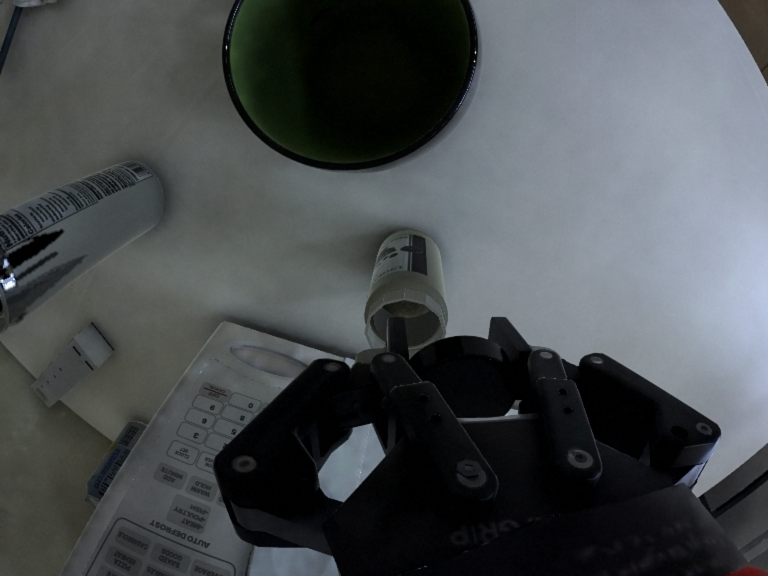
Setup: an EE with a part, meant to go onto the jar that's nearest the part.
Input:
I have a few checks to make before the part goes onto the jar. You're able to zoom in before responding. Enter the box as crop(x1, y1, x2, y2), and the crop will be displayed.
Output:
crop(280, 170, 600, 490)
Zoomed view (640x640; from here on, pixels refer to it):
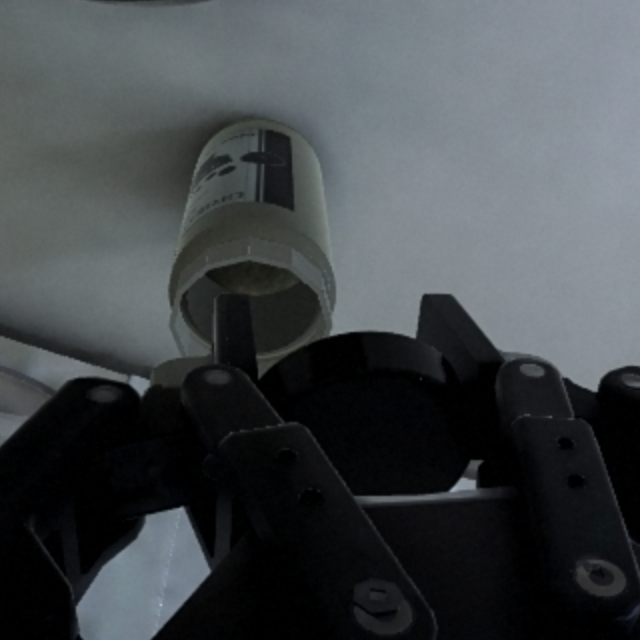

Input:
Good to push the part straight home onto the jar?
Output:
No. Tilt the part's back end 5 degrees left and 2 degrees closer to the camera, pivoting on its leading end. Shift the part 22 mm left and 1 mm farther from the camera. Then push it straight on.
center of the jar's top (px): (250, 326)
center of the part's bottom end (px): (353, 419)
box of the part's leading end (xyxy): [240, 330, 461, 493]
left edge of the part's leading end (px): (240, 429)
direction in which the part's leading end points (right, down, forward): [-0.01, -0.50, 0.87]
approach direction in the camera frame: [0.08, -0.47, 0.88]
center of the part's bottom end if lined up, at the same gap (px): (244, 427)
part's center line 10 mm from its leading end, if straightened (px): (356, 454)
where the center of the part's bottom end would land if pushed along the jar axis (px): (341, 319)
